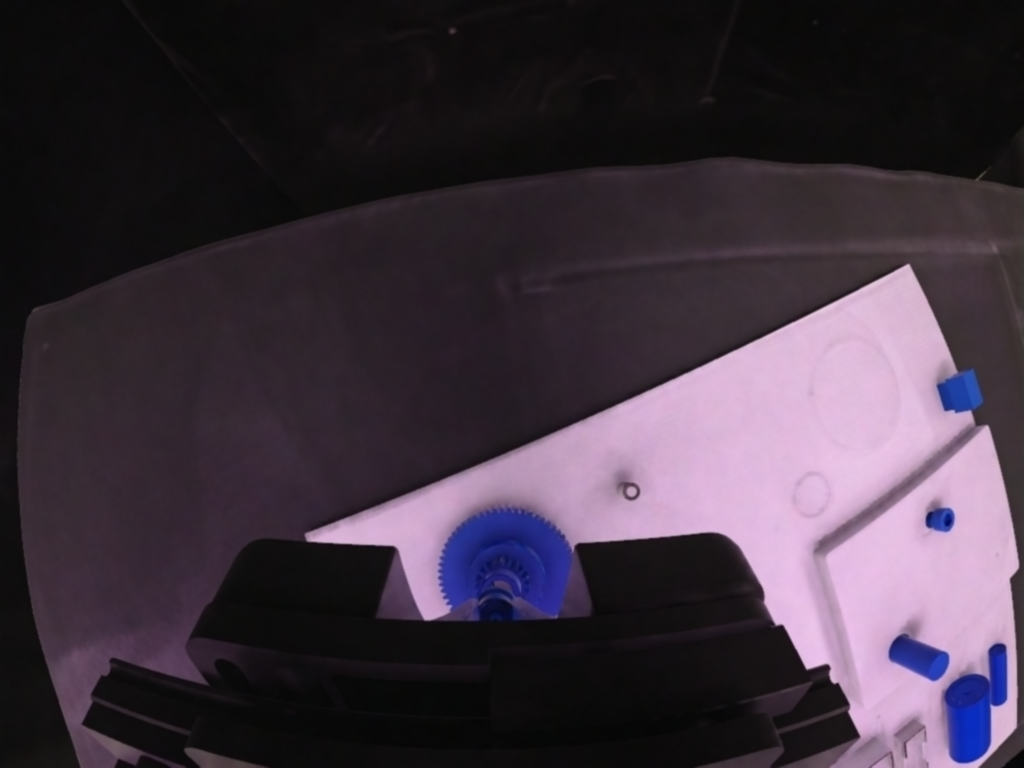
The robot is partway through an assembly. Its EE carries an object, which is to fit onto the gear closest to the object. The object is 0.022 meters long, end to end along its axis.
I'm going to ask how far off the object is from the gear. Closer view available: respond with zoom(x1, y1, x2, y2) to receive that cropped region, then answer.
zoom(430, 540, 530, 640)
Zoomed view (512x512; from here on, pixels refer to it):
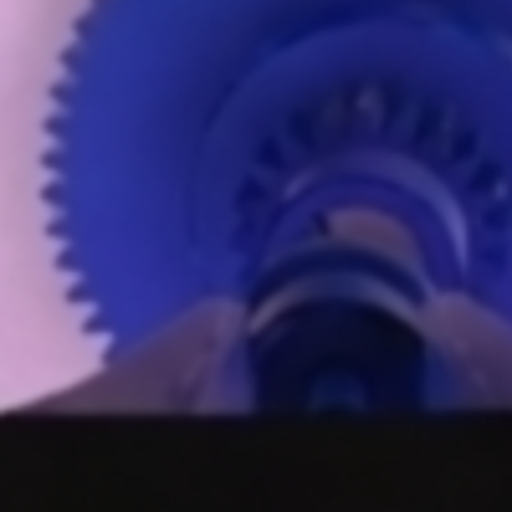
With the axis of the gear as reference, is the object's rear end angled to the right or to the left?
Right
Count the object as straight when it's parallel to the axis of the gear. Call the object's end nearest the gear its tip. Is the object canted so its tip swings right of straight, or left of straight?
Left
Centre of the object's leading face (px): (338, 331)
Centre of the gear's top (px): (357, 274)
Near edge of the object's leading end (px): (369, 237)
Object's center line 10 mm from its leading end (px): (337, 373)
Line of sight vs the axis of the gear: 15 degrees
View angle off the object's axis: 17 degrees
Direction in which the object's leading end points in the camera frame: [-0.02, 0.16, 0.99]
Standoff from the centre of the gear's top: 13 mm
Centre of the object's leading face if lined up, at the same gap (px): (343, 320)
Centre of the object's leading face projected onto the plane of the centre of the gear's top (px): (353, 285)
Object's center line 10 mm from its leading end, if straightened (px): (325, 372)
